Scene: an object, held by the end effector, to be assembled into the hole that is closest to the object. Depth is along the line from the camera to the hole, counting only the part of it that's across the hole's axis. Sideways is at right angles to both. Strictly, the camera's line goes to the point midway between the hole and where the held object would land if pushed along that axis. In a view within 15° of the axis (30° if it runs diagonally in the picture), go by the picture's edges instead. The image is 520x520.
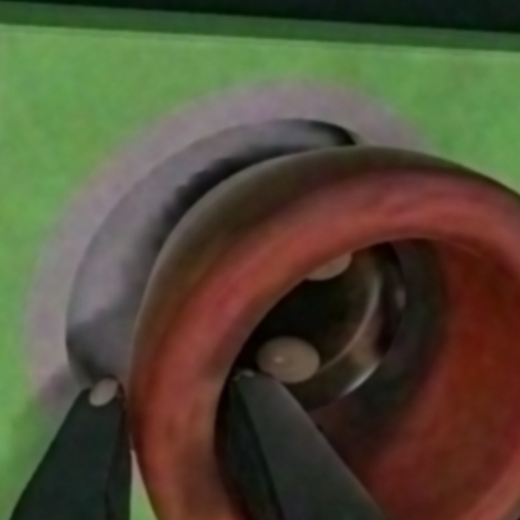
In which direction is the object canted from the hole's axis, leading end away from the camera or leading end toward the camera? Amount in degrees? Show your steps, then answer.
Leading end at (286, 293)
30 mm back along its center line: (383, 404)
If it were straight, that would be at (386, 413)
The difference has a component of 8.3 px toward the camera
At about 5.11 px/mm, that's 8.3 / 5.11 = 1.6 mm
Its tail end leans asin(1.6 / 30) = 3° that way, so its leading end points away from the camera
So: away, 3°
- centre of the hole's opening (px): (260, 304)
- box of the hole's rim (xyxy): [65, 118, 430, 468]
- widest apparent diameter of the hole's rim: 396 px
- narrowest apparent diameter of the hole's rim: 314 px
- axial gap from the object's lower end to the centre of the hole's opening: 2.5 mm
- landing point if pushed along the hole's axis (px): (280, 286)
